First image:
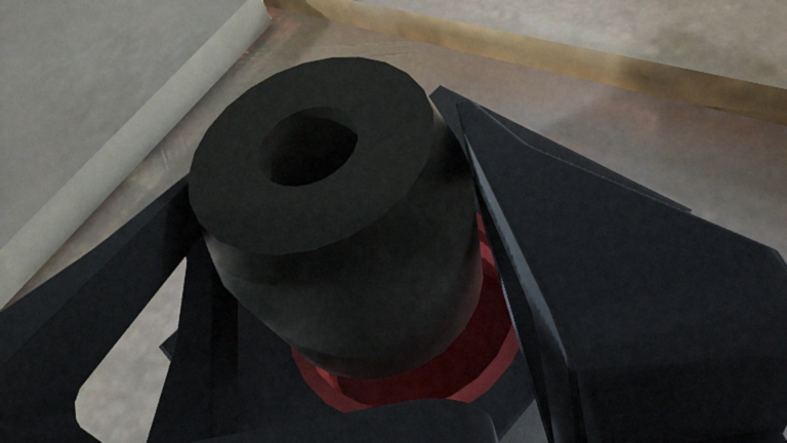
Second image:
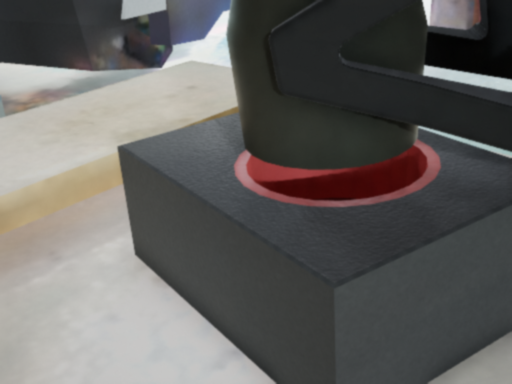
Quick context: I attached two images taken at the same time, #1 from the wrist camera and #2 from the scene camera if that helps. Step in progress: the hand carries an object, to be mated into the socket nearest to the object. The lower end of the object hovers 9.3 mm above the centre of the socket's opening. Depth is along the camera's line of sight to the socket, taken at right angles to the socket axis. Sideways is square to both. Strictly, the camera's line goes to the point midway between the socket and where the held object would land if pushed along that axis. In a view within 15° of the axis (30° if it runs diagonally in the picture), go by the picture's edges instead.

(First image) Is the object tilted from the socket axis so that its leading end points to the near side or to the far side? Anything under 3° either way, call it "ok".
ok

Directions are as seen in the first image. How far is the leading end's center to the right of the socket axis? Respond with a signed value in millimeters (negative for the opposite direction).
-3.0

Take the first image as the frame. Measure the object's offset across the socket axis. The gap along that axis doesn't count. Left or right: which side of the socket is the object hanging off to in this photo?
left

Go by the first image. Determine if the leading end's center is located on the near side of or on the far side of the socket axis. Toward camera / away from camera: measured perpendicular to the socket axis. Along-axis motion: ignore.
far side

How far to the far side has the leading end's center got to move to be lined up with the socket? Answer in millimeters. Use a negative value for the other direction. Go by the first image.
-2.8

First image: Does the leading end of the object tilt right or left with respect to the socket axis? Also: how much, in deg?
left, 1°

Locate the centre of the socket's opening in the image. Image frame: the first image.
[404, 300]

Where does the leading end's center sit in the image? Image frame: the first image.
[378, 278]

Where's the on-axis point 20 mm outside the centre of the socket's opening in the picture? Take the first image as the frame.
[382, 257]

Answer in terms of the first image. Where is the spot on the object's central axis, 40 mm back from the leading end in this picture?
[319, 167]

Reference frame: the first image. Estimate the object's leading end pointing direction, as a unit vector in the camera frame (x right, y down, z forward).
[0.24, 0.57, 0.79]

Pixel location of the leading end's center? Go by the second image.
[329, 135]

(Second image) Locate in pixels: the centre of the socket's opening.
[335, 161]

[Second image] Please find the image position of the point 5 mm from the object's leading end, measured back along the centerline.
[328, 118]

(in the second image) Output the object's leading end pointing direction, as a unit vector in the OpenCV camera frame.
[0.08, 0.90, 0.42]

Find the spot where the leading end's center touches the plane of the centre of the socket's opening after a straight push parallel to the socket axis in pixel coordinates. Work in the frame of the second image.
[329, 166]

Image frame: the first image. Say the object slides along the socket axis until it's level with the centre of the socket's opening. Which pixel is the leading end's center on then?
[388, 297]
